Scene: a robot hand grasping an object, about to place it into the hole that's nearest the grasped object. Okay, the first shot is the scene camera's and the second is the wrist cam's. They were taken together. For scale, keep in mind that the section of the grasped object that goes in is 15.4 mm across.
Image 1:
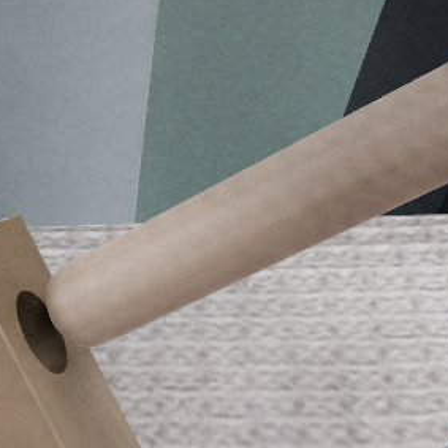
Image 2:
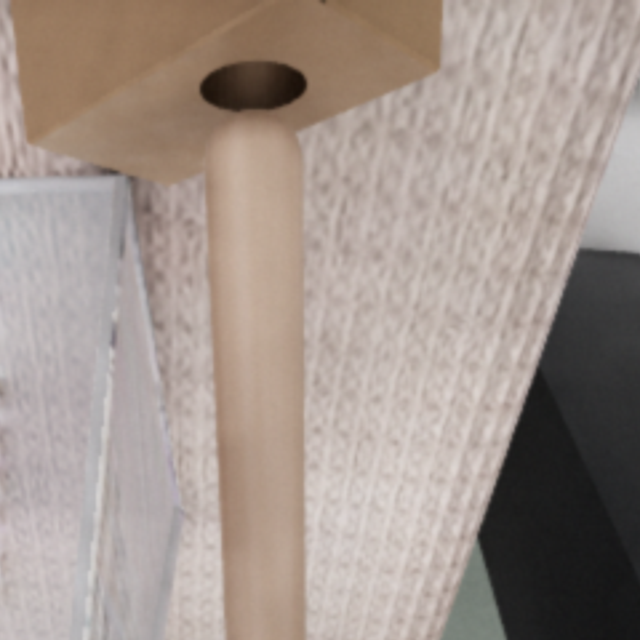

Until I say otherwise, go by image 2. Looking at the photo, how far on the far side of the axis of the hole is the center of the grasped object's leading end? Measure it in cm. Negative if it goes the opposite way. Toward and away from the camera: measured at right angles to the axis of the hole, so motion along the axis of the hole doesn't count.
-0.21

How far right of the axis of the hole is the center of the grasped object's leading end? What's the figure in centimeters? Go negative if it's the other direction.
-0.03

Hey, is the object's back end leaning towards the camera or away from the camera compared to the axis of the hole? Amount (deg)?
1° towards
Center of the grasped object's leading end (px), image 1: x=59, y=317
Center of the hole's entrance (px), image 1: x=42, y=331
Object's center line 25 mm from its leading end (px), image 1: x=187, y=253
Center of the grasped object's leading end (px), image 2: x=252, y=121
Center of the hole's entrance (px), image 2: x=253, y=88
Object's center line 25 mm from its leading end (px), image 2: x=257, y=307
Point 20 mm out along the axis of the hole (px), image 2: x=257, y=241
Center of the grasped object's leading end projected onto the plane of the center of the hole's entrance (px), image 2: x=250, y=81
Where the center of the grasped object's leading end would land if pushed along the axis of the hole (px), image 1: x=36, y=328

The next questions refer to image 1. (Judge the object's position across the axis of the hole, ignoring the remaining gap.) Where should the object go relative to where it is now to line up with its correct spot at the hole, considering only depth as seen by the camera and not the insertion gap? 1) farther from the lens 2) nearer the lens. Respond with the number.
1

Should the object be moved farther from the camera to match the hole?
Yes
